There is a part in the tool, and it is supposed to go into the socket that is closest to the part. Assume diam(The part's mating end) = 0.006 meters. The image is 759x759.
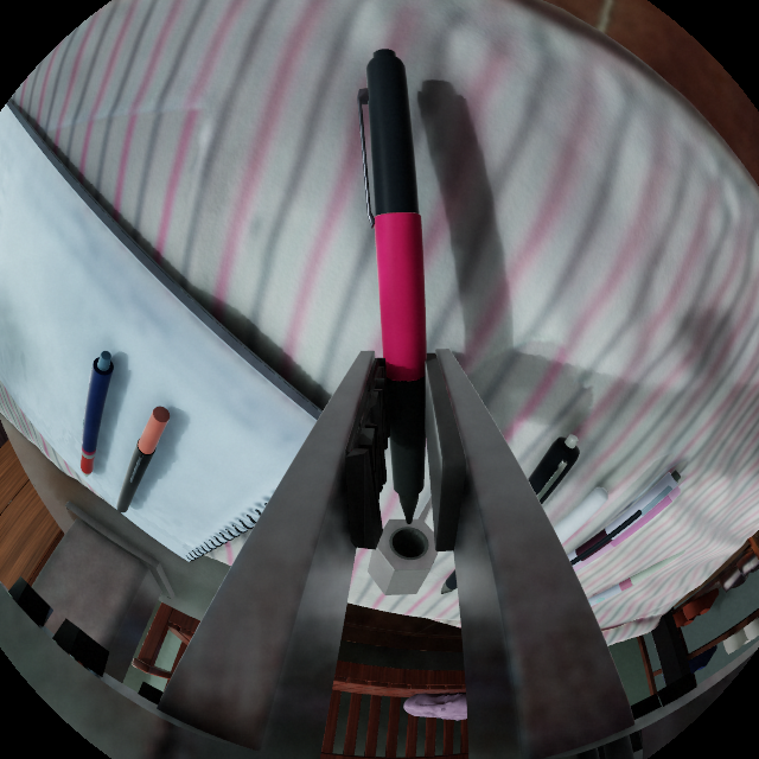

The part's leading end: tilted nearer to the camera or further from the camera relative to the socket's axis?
Nearer
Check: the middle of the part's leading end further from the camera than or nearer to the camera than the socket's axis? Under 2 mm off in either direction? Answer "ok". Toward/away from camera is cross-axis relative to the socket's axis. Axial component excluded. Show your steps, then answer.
Leading end at (409, 522), socket at (409, 542)
Gap along the axis ≈ 2.1 mm
Pushed straight in, it lands at (408, 525)
Its miss has a component of 16.5 px further from the camera
Scale that way ≈ 2.43 px/mm
Offset = 16.5 / 2.43 = 6.8 mm
Final answer: Further
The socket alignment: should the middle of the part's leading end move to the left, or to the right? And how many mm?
Right, 2.3 mm
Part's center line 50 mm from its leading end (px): (405, 383)
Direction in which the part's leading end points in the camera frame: [0.06, 0.93, 0.36]
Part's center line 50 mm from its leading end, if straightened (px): (445, 398)
